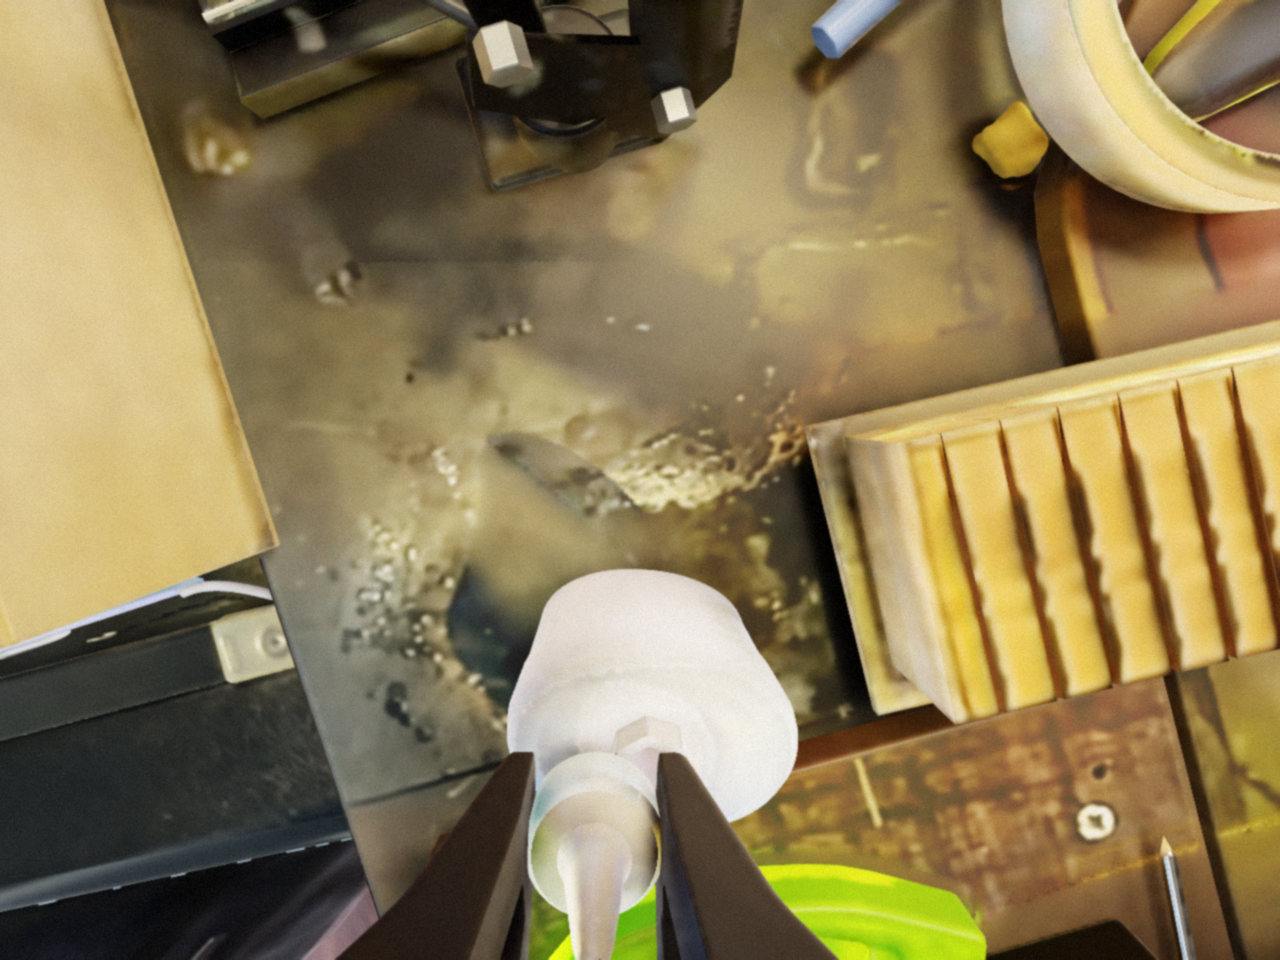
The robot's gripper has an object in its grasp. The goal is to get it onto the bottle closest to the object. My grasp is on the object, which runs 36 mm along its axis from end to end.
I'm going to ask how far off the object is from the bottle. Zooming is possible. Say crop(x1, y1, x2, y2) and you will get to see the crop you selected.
crop(430, 590, 800, 960)
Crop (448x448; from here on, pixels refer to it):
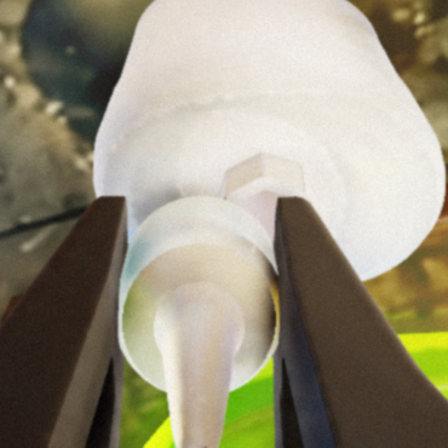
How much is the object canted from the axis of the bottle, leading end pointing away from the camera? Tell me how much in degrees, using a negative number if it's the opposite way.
5
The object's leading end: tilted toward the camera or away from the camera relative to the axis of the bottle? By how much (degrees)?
Away, 5 degrees
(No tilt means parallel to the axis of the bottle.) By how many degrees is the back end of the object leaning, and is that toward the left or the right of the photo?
2°, toward the right.
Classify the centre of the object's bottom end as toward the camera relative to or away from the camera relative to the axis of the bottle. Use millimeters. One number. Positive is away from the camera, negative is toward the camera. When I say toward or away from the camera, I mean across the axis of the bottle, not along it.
2.3
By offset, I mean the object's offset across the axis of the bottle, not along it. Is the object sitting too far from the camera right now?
Yes
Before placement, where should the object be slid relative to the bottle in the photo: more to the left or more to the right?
It should be slid more to the right.
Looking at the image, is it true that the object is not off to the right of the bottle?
Yes
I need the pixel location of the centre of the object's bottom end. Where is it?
[200, 274]
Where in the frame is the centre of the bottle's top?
[268, 231]
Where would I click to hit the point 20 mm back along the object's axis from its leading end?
[198, 362]
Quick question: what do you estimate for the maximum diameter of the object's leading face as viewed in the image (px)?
158 px
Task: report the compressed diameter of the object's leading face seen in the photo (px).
154 px
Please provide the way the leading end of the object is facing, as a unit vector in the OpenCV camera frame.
[-0.04, 0.02, 1.00]
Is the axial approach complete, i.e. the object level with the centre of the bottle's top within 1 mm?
No
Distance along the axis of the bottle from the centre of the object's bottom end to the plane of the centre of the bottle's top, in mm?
5.7 mm
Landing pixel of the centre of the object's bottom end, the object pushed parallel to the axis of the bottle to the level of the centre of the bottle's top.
[202, 250]
